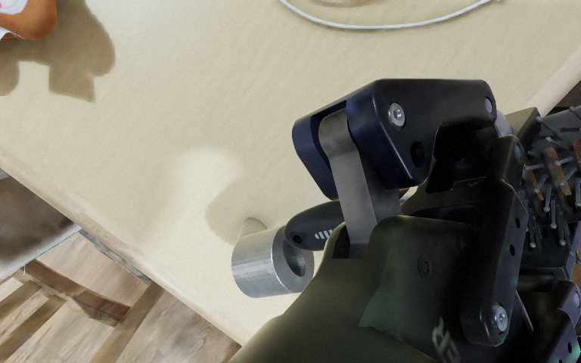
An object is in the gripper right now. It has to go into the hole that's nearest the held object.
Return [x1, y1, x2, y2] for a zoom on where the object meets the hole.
[260, 190, 380, 310]
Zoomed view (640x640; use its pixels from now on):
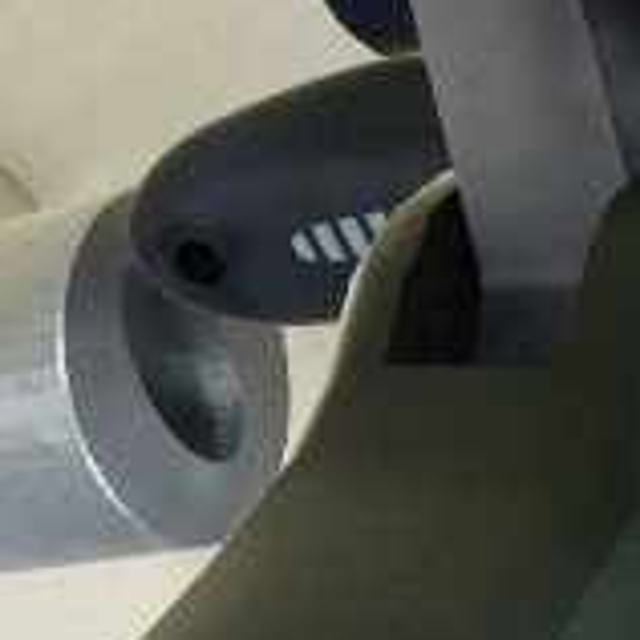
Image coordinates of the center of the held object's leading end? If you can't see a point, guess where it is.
[140, 251]
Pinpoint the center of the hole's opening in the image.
[183, 360]
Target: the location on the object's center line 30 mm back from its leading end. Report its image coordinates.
[336, 203]
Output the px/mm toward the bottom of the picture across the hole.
8.1
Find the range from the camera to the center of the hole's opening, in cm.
24.8 cm
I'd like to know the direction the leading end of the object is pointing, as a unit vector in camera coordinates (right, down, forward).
[-0.74, 0.28, 0.61]
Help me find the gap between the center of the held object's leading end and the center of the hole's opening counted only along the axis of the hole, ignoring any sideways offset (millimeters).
2.6 mm
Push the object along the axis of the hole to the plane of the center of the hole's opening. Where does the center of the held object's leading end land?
[124, 255]
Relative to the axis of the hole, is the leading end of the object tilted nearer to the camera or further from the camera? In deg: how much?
Further, 2 degrees
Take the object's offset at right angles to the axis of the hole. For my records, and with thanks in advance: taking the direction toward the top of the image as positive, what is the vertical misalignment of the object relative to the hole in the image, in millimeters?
+14.1 mm
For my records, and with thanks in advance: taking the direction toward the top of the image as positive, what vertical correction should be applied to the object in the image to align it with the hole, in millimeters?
-14.1 mm
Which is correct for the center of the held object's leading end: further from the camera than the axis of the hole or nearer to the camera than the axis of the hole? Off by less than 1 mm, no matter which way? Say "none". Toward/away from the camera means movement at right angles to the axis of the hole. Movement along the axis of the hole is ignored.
Nearer
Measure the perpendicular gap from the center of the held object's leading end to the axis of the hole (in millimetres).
15.7 mm
